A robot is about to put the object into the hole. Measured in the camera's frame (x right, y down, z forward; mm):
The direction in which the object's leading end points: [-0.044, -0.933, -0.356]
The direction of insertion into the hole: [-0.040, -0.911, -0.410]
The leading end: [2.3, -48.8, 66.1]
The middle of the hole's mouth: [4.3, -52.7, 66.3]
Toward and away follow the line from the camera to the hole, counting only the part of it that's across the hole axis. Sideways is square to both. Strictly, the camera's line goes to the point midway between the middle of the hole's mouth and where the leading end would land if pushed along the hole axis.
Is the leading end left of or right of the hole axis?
left

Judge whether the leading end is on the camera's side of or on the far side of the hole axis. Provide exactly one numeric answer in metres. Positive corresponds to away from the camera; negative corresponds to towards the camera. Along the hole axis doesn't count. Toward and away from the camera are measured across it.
-0.0019

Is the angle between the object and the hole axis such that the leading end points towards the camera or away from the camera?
away

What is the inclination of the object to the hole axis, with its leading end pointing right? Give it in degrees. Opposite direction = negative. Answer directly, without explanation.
0
